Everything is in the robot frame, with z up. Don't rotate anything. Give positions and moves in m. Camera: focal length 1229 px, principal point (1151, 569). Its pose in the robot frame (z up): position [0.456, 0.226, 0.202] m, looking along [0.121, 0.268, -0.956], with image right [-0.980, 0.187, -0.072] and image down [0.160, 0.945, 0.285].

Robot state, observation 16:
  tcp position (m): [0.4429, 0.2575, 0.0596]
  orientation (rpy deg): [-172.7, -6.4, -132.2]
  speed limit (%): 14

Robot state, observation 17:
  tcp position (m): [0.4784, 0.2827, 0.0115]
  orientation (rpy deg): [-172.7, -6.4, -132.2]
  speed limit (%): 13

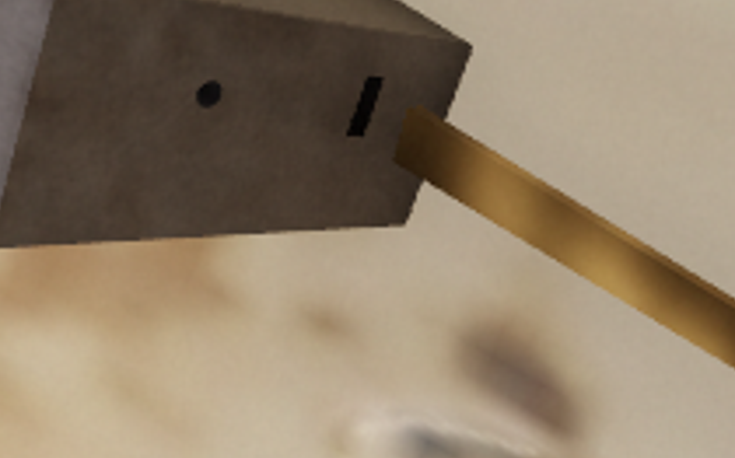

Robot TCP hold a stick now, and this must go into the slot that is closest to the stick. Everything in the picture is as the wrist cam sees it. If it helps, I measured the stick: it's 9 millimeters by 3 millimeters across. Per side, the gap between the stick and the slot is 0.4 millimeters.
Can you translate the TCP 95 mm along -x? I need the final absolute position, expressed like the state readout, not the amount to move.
[0.3834, 0.2827, 0.0115]
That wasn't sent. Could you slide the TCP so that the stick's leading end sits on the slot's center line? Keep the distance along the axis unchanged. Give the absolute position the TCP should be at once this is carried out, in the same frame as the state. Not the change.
[0.4776, 0.2818, 0.0145]
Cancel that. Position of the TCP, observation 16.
[0.4429, 0.2575, 0.0596]
